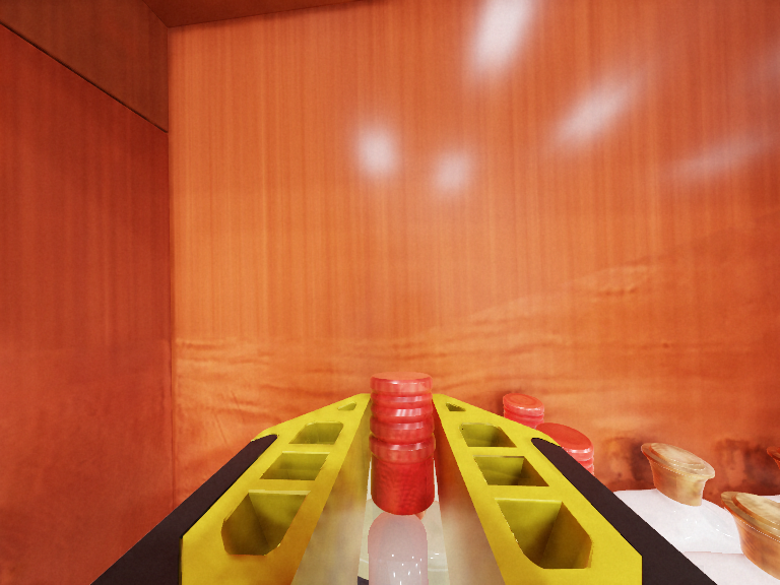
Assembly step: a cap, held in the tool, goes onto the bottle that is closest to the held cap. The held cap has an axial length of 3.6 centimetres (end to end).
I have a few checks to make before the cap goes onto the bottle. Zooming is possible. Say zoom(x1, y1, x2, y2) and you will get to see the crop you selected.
zoom(210, 275, 520, 585)
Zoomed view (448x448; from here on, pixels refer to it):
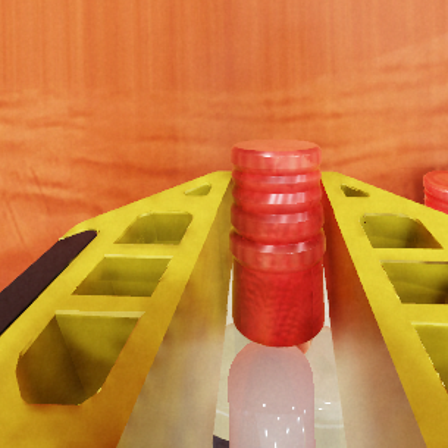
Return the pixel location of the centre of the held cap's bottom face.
(278, 315)
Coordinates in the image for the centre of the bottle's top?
(270, 376)
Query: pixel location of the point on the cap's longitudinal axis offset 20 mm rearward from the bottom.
(276, 217)
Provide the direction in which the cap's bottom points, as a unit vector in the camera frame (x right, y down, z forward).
[0.01, 0.98, -0.21]
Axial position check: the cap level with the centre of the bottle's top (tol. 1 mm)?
No
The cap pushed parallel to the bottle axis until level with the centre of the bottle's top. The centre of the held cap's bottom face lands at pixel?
(279, 364)
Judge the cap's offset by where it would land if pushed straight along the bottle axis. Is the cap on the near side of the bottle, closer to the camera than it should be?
No
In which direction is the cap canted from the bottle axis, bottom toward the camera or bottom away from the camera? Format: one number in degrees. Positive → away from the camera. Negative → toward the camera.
-12
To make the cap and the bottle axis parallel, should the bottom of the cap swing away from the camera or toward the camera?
Away
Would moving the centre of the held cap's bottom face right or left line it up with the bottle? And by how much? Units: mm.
Left, 2 mm
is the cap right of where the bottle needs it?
yes
